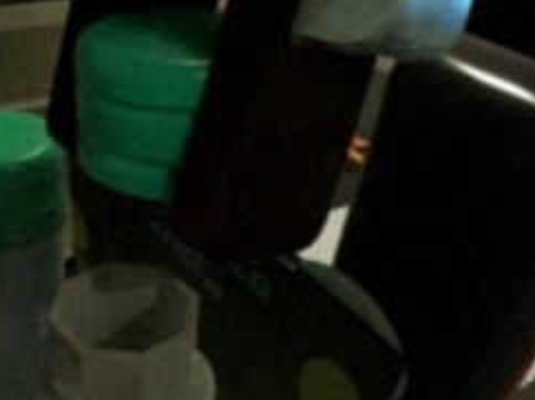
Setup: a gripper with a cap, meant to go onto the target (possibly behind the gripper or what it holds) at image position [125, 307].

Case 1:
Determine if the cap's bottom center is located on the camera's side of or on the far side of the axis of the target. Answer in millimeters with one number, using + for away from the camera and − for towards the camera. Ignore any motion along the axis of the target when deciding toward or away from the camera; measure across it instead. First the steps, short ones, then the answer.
Bottom at (174, 152), target at (125, 307)
Gap along the axis ≈ 16.6 mm
Pushed straight on, it lands at (169, 253)
Its miss has a component of 55.2 px away from the camera
Scale that way ≈ 4.47 px/mm
Offset = 55.2 / 4.47 = 12.3 mm
Final answer: 12.3

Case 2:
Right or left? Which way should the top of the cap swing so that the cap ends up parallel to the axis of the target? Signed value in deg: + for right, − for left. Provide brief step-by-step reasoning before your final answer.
Bottom at (174, 152)
10 mm back along its center line: (176, 82)
If it were straight, that would be at (176, 82)
The difference has a component of 0.7 px left
At about 7.88 px/mm, that's 0.7 / 7.88 = 0.1 mm
Its top leans asin(0.1 / 10) = 1° that way, so its bottom points right
Final answer: 1

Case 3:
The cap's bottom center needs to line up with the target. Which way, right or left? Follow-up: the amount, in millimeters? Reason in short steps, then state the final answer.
Bottom at (174, 152), target at (125, 307)
Gap along the axis ≈ 16.6 mm
Pushed straight on, it lands at (169, 253)
Its miss has a component of 43.1 px right
Scale that way ≈ 7.24 px/mm
Offset = 43.1 / 7.24 = 6.0 mm
Final answer: 6.0 mm left
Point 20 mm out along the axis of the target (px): (125, 174)
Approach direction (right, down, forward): [0.01, 0.88, 0.47]
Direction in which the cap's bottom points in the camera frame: [0.02, 0.88, 0.47]
